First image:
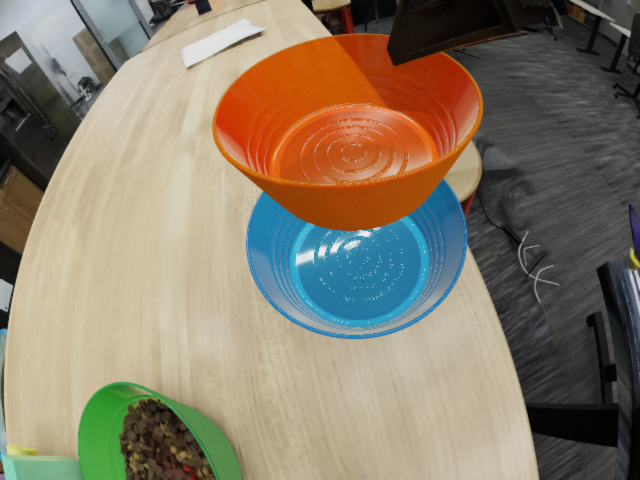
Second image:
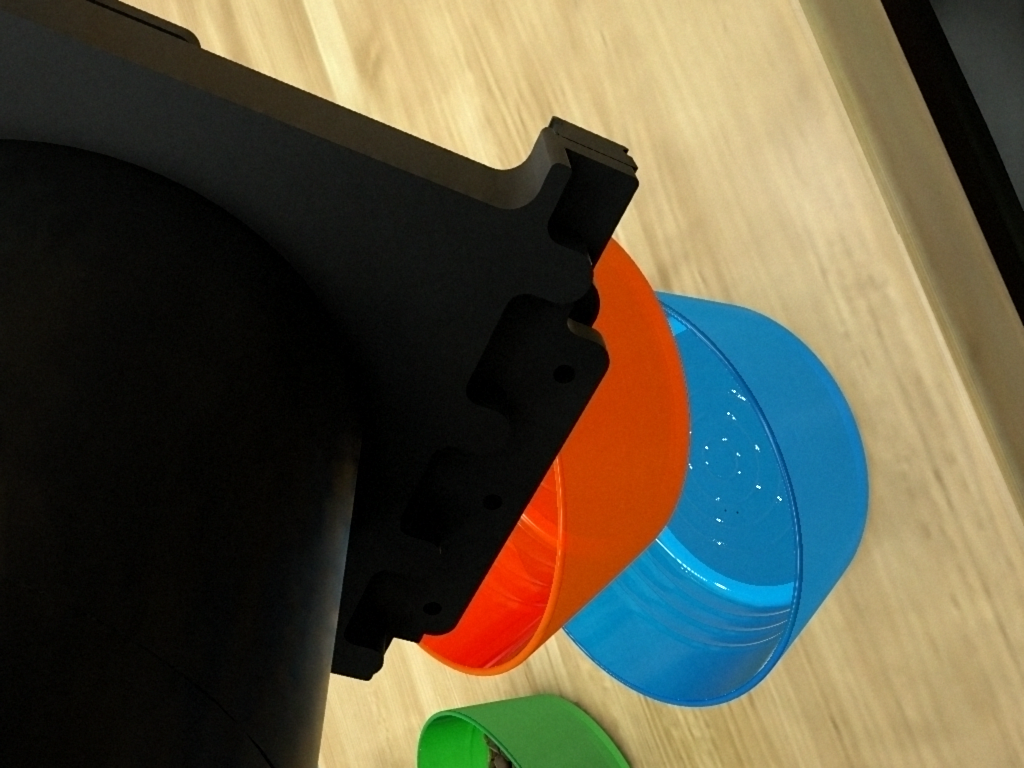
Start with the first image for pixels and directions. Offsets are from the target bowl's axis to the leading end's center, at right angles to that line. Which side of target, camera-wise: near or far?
Far.
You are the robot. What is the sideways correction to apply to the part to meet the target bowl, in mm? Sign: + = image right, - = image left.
-2.8 mm
